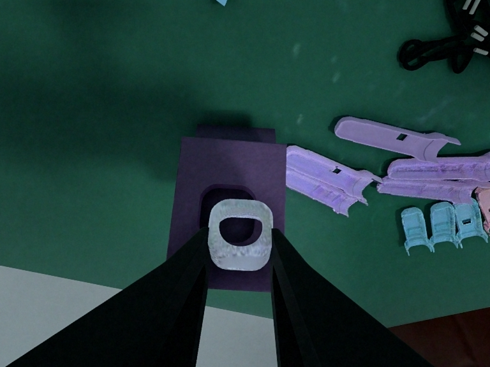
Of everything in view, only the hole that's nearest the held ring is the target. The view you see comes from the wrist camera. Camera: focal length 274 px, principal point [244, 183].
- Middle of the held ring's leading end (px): [240, 241]
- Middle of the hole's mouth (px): [227, 212]
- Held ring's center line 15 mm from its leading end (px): [240, 225]
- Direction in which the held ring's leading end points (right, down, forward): [-0.02, 0.59, 0.81]
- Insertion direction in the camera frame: [-0.04, 0.25, 0.97]
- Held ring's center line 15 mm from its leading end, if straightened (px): [241, 239]
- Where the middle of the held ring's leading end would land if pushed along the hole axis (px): [240, 242]
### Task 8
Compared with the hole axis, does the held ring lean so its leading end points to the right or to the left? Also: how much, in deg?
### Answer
Right, 1°
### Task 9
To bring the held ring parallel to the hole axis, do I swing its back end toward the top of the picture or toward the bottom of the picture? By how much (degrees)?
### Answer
Down, 21°
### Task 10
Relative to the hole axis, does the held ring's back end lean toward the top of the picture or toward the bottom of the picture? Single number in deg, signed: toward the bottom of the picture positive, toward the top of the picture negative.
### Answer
-21
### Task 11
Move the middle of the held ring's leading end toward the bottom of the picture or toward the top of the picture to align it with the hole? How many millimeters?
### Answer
Up, 14.7 mm
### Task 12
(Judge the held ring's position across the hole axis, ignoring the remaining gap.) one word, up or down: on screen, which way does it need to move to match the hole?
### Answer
up
